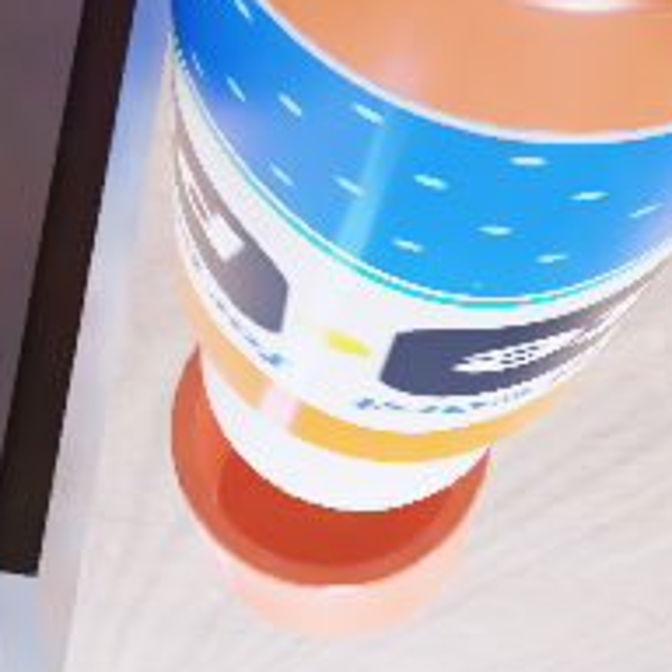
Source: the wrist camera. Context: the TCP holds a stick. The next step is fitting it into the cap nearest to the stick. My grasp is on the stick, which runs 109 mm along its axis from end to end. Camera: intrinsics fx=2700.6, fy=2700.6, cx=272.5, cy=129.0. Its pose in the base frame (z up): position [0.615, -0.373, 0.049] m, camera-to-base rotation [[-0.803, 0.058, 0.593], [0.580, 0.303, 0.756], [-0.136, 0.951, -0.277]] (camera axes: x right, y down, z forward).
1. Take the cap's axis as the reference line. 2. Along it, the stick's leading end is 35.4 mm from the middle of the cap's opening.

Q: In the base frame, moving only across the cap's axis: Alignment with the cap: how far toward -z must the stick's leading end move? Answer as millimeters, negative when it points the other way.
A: 1.0

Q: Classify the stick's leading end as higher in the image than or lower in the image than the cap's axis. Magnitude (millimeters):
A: 1.4 mm lower

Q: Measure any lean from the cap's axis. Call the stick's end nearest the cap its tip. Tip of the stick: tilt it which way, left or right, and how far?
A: 4° to the right

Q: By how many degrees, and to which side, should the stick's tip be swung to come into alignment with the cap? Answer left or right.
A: 4 degrees, right

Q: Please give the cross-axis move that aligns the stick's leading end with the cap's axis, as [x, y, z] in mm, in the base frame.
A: [2.0, -1.4, -1.0]

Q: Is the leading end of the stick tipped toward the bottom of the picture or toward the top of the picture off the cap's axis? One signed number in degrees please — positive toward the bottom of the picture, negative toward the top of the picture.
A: -1

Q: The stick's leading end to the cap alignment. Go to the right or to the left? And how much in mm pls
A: 2.3 mm left

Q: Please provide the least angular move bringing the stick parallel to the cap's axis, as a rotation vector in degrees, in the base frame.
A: [1, 0, 4]

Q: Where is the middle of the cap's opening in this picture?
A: [330, 429]

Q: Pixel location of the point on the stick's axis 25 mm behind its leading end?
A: [388, 268]

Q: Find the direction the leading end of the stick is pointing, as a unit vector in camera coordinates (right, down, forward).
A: [-0.03, 0.26, 0.96]

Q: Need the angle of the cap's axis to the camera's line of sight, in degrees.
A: 10

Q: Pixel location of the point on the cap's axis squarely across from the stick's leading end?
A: [324, 331]

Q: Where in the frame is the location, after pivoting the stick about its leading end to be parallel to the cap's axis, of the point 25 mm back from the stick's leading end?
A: [359, 258]

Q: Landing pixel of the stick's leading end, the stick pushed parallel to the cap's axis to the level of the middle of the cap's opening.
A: [360, 446]

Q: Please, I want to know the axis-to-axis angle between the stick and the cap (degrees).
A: 4
